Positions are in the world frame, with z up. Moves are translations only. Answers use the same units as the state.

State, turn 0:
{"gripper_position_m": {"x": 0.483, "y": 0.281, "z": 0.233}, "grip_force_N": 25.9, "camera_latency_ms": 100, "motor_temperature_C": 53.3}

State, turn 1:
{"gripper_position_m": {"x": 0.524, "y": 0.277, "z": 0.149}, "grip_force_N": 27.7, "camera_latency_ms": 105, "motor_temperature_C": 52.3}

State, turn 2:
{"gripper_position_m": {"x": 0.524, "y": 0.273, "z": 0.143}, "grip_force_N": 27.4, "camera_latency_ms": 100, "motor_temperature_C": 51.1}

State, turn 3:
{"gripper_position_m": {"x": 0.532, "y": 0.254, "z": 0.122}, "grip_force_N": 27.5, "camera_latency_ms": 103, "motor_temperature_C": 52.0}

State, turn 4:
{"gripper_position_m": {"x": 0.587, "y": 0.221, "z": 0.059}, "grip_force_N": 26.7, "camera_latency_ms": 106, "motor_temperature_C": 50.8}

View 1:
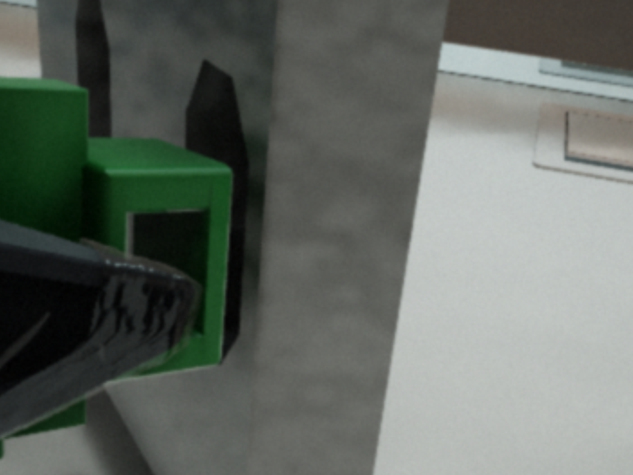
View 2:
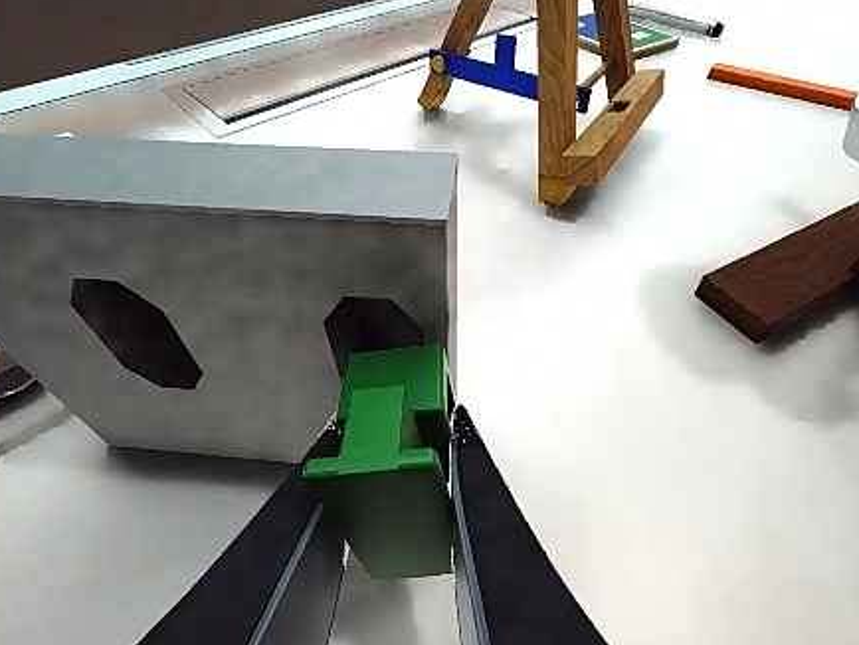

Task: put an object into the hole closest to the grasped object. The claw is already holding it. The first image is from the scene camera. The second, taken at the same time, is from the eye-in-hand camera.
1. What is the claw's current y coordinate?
0.221 m
